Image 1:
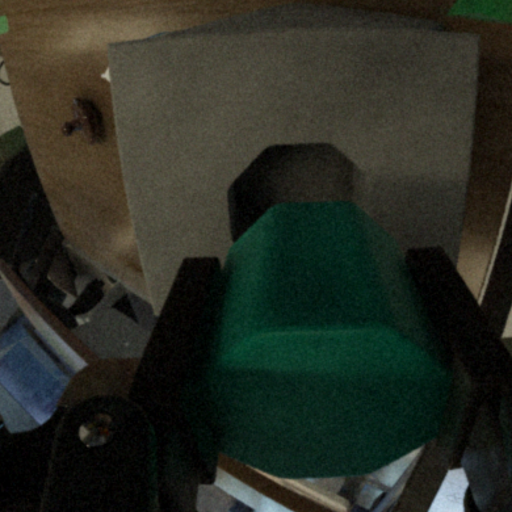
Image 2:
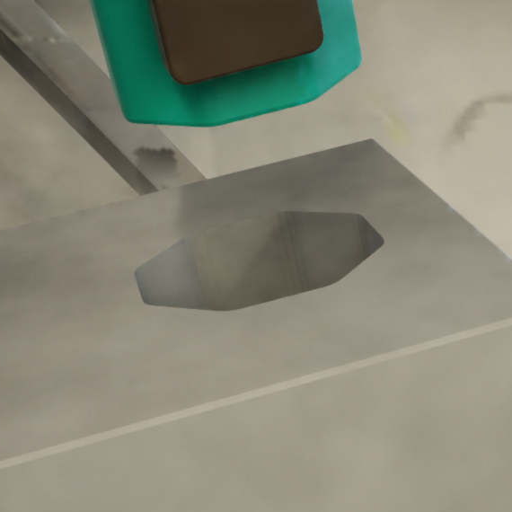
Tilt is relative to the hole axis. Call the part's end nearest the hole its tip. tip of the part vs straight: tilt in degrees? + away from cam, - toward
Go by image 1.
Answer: +1.8°

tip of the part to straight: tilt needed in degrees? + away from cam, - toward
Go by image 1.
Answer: -1.8°

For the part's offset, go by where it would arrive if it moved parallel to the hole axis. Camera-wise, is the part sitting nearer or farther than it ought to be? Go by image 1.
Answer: farther

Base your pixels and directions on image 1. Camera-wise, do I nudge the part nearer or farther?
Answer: nearer

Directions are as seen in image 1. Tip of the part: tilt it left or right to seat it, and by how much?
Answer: Left by 4.9°

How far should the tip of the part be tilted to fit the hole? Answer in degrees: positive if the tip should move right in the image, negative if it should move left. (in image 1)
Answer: -4.9°

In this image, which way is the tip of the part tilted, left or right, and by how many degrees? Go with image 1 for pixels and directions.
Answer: Right, 4.9 degrees
